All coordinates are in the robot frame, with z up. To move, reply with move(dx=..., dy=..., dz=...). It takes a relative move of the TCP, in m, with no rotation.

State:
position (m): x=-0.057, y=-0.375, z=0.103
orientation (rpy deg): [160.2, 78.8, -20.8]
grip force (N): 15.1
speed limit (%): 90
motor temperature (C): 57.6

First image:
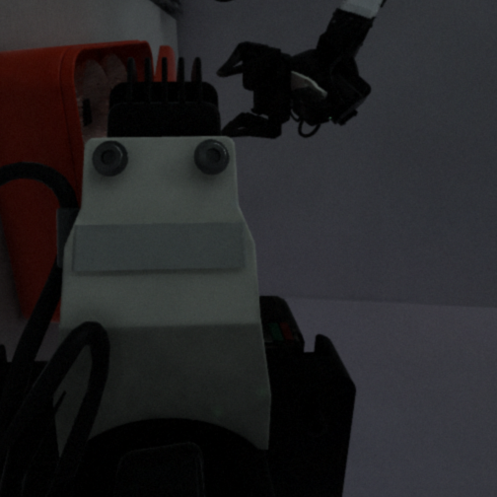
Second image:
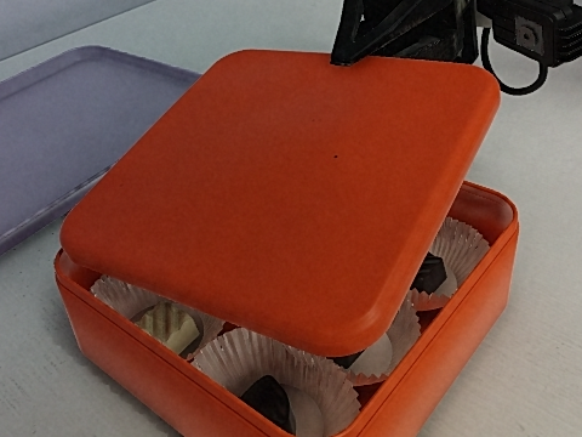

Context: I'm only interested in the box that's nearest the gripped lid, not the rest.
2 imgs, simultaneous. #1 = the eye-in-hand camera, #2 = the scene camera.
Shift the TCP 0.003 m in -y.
move(dx=0.000, dy=-0.003, dz=0.000)
